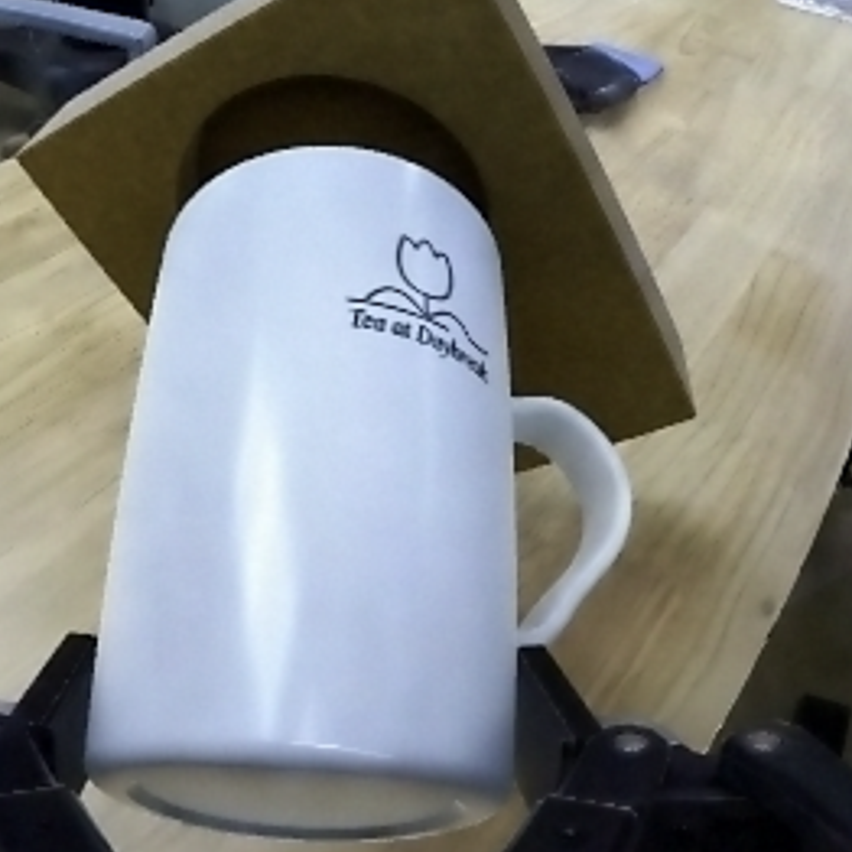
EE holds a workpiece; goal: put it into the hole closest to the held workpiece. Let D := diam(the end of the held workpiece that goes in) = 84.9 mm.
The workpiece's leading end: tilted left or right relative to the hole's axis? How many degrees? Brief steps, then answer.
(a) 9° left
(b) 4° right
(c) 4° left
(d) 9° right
Leading end at (331, 283)
50 mm back along its center line: (322, 443)
If it were straight, that would be at (287, 428)
The difference has a component of 37.6 px right
At about 4.81 px/mm, that's 37.6 / 4.81 = 7.8 mm
Its back end leans asin(7.8 / 50) = 9° that way, so its leading end points left
So: a
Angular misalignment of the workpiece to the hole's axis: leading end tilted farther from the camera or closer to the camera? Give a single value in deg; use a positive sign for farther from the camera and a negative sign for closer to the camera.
-3
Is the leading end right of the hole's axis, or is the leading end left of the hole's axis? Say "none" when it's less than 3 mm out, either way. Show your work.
Leading end at (331, 283), hole at (328, 221)
Gap along the axis ≈ 24.8 mm
Pushed straight in, it lands at (347, 229)
Its miss has a component of 20.2 px right
Scale that way ≈ 3.63 px/mm
Offset = 20.2 / 3.63 = 5.6 mm
So: Right
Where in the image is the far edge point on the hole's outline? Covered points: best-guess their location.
(294, 334)
